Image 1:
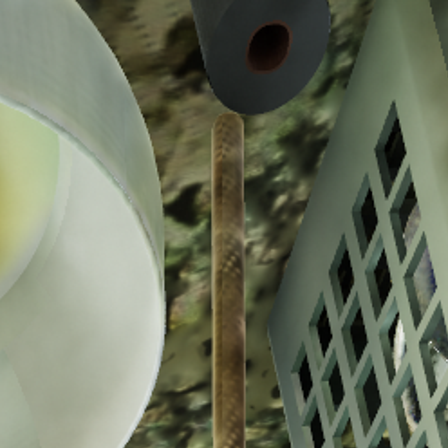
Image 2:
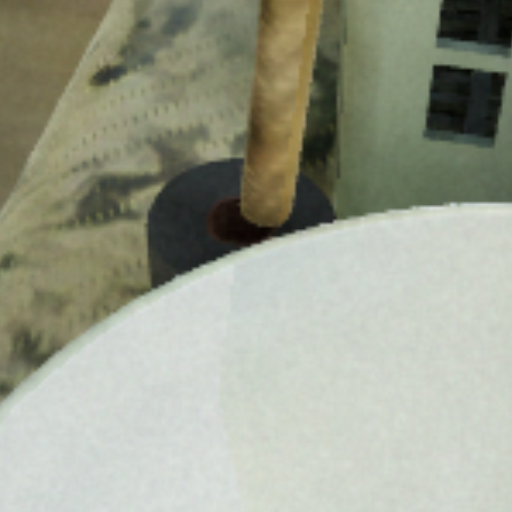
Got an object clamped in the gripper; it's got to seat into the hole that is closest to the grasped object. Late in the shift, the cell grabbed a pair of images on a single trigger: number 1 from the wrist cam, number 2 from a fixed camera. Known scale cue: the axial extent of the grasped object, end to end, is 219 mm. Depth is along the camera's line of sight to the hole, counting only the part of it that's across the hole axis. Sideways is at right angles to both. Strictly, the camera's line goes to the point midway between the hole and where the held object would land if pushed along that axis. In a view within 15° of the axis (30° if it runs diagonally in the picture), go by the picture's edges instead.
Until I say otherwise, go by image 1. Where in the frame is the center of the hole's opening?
(268, 48)
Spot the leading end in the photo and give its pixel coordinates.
(227, 124)
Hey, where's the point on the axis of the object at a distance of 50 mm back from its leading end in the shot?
(228, 406)
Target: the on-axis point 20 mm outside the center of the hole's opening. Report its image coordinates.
(292, 149)
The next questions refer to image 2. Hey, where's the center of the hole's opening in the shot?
(242, 221)
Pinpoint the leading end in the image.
(265, 208)
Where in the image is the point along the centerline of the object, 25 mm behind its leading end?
(287, 33)
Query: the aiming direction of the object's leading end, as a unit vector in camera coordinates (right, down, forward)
[-0.11, 0.46, 0.88]
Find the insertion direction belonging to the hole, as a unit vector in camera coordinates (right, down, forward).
[-0.04, 0.62, 0.78]
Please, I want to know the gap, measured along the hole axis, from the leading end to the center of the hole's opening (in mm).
10.0 mm
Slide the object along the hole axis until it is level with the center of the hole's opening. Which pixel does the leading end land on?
(264, 278)
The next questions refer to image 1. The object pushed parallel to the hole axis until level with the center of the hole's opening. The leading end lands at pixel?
(216, 75)
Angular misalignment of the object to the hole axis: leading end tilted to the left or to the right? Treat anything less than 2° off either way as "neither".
Right
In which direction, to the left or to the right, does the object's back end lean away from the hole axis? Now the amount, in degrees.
Left, 11°
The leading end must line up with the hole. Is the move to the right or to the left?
Right
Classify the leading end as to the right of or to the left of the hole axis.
Left
